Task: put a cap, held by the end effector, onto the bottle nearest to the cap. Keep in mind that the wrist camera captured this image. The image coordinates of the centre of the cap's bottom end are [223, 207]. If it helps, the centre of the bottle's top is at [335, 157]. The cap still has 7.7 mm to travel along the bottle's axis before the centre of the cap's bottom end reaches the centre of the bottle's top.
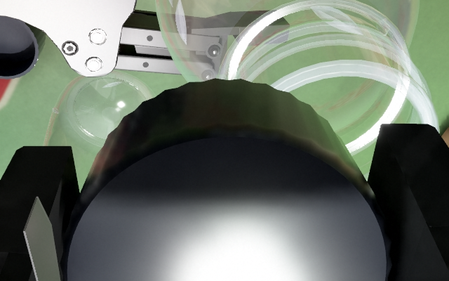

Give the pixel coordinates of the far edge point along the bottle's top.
[343, 229]
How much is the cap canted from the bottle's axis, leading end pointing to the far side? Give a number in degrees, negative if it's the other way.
13.2
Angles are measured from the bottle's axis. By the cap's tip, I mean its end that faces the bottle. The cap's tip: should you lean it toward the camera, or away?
toward
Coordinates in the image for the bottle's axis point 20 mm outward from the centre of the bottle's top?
[367, 253]
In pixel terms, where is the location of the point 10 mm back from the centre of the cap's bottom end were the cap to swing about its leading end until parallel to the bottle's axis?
[226, 259]
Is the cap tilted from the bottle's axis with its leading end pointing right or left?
left
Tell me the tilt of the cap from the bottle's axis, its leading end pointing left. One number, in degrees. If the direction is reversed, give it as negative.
2.4
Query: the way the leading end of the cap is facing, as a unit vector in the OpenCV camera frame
[-0.04, -0.39, 0.92]
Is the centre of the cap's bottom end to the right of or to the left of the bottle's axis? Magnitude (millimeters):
18.4 mm left
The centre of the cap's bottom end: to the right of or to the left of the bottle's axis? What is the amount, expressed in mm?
18.4 mm left
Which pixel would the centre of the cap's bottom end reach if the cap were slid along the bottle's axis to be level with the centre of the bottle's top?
[221, 174]
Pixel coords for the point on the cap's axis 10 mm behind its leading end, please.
[225, 245]
